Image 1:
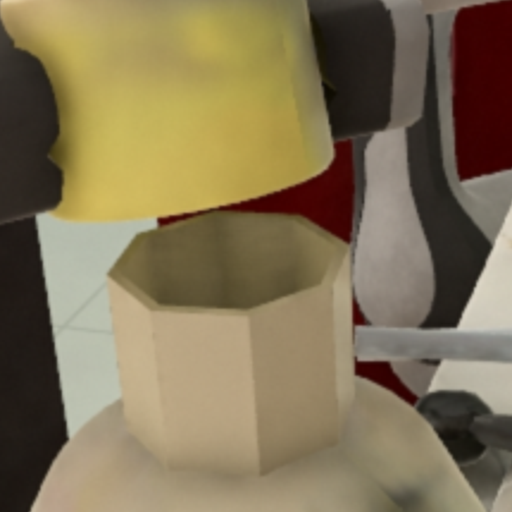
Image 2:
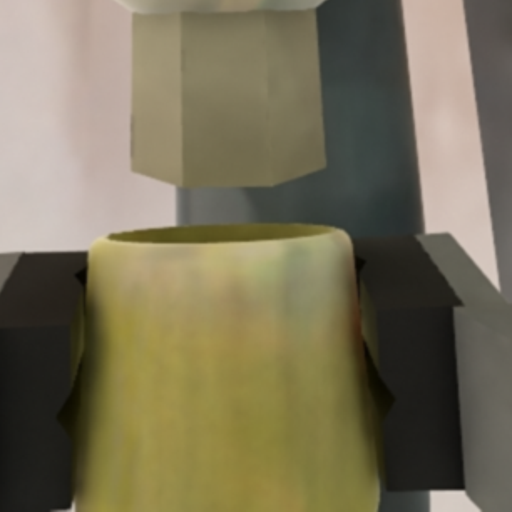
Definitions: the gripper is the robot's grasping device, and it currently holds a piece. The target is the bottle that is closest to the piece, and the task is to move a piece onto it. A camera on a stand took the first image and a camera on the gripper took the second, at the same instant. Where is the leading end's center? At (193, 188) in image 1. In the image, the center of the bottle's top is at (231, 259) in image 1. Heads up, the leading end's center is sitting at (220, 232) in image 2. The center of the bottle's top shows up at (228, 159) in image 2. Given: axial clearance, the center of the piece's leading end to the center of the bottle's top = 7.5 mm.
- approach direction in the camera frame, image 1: [0.01, 0.89, 0.46]
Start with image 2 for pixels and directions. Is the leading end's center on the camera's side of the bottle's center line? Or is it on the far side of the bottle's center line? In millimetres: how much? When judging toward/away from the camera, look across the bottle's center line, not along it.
camera's side, 5.4 mm
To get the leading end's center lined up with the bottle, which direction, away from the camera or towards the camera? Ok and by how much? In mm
away, 5.4 mm
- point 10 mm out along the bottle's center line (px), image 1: (225, 180)
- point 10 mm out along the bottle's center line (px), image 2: (231, 236)
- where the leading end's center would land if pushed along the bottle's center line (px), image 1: (198, 246)
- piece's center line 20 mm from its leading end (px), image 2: (226, 437)
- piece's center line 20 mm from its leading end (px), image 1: (158, 14)
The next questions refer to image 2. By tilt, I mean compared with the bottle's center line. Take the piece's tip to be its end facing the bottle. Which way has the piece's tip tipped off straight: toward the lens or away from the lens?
Away from the lens, by 15.2°.
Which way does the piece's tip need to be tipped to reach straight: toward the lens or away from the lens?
Toward the lens, by 15.2°.
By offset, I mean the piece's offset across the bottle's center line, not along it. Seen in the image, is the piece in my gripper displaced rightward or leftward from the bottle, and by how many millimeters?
Leftward, 1.5 mm
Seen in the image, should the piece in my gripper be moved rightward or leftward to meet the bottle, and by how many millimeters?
Rightward, 1.5 mm
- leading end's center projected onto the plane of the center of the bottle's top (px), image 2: (218, 169)
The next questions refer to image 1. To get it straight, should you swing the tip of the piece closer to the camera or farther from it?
farther
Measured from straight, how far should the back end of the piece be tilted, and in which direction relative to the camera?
13.8°, toward the camera
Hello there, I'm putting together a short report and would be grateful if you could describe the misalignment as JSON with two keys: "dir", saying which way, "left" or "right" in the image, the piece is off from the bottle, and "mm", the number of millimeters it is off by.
{"dir": "left", "mm": 3.7}
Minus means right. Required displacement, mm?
-3.7 mm
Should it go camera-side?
Yes.
